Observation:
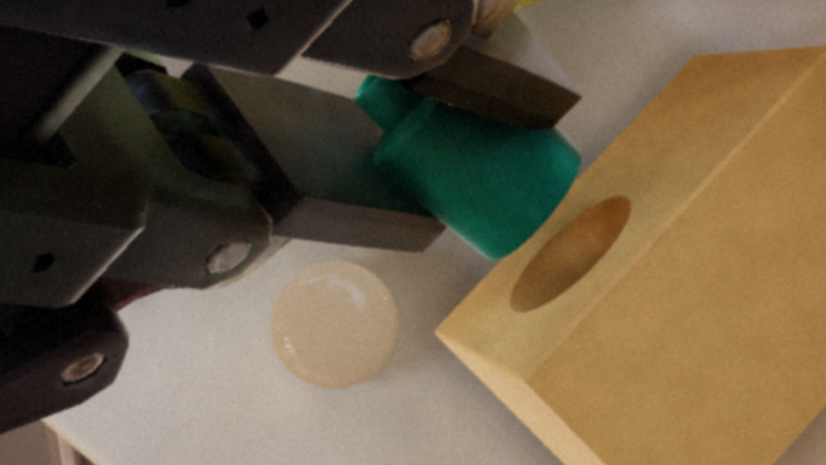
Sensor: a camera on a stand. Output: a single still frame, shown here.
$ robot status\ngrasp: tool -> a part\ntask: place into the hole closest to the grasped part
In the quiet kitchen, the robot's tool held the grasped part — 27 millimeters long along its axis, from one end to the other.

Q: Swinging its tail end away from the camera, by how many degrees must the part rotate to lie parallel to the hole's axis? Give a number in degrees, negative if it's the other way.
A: -1.2
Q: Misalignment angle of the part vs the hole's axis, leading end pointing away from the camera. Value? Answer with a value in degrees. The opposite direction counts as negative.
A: -1.2
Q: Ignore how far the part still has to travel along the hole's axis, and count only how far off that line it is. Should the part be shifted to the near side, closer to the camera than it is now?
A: Yes
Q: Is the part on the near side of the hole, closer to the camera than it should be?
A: No
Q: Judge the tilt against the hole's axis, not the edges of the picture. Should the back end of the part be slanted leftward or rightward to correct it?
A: It should be slanted rightward.
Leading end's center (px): (536, 207)
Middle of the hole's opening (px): (569, 253)
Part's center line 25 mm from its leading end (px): (393, 79)
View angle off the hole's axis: 70.0°
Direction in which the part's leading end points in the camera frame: [0.73, 0.62, 0.27]
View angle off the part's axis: 73.6°
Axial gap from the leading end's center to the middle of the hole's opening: 5.6 mm
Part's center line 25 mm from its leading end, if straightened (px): (407, 65)
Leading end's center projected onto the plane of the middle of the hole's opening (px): (564, 237)
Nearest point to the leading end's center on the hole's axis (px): (541, 222)
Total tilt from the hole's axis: 5.6°
